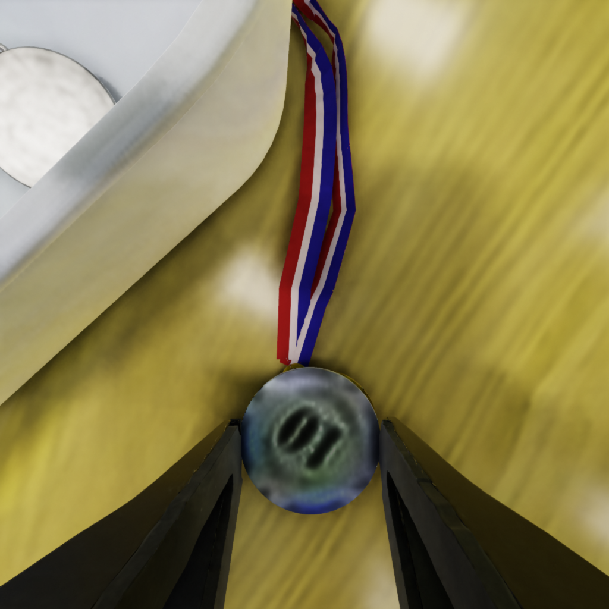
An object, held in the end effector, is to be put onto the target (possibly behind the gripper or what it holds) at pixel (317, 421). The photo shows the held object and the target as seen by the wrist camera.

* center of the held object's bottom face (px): [310, 436]
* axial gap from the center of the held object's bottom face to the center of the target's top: 8.7 mm
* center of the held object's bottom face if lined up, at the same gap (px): [317, 436]
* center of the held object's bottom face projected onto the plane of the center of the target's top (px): [310, 422]
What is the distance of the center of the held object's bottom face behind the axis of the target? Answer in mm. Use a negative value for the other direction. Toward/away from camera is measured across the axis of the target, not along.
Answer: 0.2
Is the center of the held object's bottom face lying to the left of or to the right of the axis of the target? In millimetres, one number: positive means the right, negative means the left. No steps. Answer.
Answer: -2.1
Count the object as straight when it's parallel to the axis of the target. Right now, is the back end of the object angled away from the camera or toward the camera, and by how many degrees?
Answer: Toward the camera, 12 degrees
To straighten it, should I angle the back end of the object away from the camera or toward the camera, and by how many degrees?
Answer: Away from the camera, 12 degrees
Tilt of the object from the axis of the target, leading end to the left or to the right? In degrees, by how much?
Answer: 0°
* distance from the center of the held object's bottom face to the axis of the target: 2.1 mm
